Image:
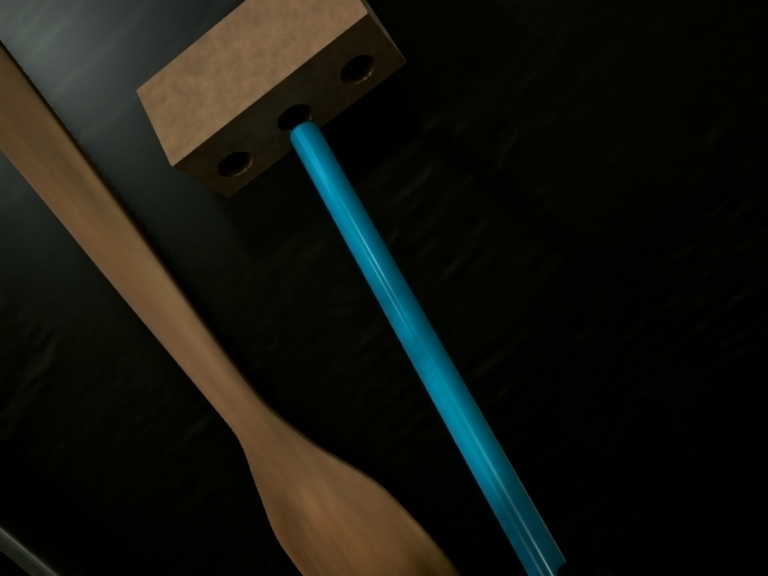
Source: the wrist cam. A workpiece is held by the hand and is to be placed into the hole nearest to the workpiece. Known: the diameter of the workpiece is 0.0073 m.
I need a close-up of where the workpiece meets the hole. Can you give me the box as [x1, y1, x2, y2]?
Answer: [230, 80, 390, 240]
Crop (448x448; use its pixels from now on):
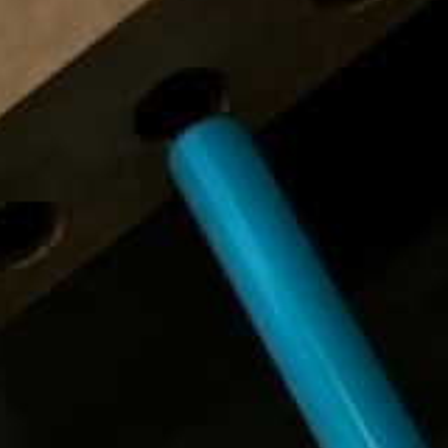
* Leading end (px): (203, 142)
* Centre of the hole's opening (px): (183, 107)
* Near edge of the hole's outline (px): (166, 77)
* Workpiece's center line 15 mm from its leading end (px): (277, 275)
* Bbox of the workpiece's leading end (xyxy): [163, 111, 242, 171]
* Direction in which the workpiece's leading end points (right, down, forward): [-0.45, -0.80, 0.40]
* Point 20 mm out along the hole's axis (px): (283, 285)
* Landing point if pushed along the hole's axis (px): (193, 123)
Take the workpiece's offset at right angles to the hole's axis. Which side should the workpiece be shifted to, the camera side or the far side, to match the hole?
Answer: The camera side, 2.7 mm.
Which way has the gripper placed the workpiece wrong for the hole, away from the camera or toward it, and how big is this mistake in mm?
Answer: Away from the camera, 2.7 mm.
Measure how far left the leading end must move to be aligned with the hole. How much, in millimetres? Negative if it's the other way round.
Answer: 0.0
